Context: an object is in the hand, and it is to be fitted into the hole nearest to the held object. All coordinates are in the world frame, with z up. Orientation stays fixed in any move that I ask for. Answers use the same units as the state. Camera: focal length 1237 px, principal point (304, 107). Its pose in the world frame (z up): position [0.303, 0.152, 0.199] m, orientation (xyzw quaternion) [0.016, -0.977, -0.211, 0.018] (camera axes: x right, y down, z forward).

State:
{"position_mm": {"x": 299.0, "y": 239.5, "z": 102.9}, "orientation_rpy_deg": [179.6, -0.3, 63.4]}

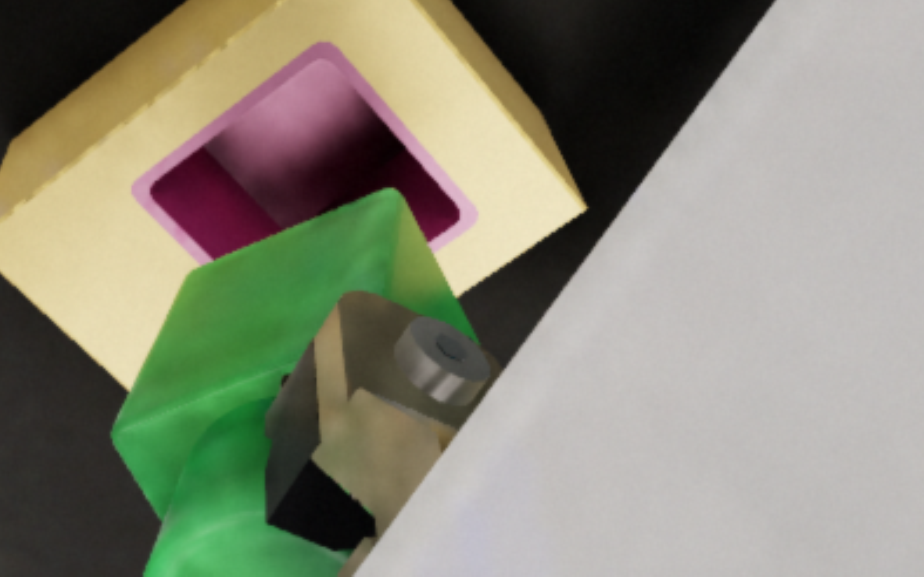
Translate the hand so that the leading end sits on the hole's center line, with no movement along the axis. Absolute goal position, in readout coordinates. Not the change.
{"x": 302.7, "y": 238.2, "z": 102.9}
